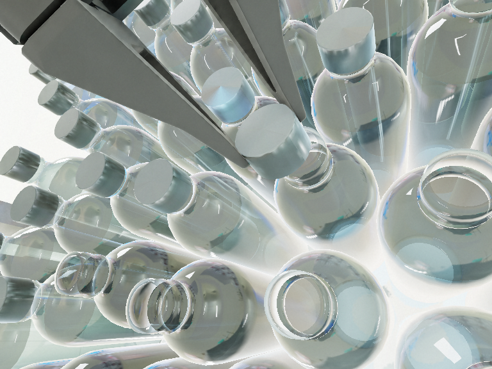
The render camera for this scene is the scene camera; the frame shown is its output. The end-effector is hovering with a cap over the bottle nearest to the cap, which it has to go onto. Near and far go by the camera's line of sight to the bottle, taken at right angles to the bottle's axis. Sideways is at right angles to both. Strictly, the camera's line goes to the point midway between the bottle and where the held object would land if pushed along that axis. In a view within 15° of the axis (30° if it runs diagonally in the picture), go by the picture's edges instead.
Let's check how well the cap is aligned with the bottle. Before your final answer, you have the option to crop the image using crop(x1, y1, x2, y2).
crop(220, 90, 340, 210)
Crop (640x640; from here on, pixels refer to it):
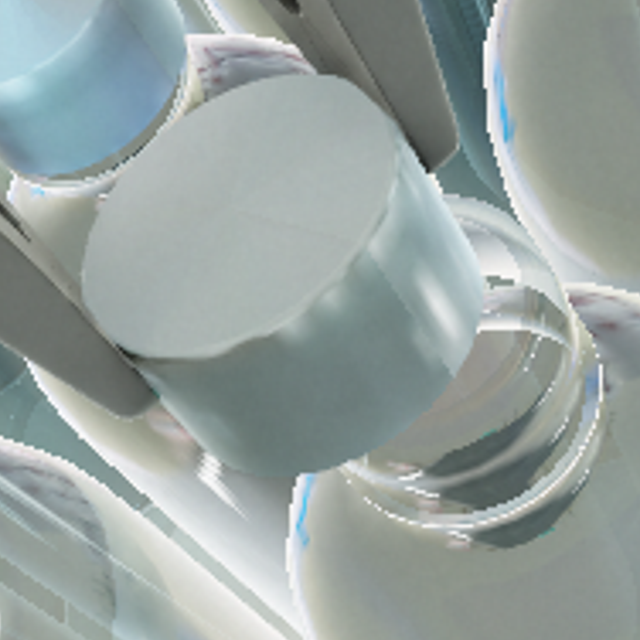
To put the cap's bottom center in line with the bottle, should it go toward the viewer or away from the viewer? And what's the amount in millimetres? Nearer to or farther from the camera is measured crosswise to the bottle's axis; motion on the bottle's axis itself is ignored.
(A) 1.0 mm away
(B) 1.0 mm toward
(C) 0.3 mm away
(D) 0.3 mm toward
A
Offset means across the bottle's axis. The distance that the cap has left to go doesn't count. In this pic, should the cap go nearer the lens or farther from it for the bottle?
Farther
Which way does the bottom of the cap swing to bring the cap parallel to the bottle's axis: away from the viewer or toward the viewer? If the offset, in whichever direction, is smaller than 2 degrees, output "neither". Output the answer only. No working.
Away
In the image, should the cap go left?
No
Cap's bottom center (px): (324, 335)
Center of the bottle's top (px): (409, 315)
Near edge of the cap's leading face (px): (389, 441)
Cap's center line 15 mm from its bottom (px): (241, 223)
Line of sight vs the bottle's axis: 33.5 degrees
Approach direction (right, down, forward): [0.43, 0.37, 0.82]
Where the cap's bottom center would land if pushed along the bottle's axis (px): (347, 367)
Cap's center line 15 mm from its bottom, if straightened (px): (260, 244)
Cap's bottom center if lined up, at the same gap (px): (388, 281)
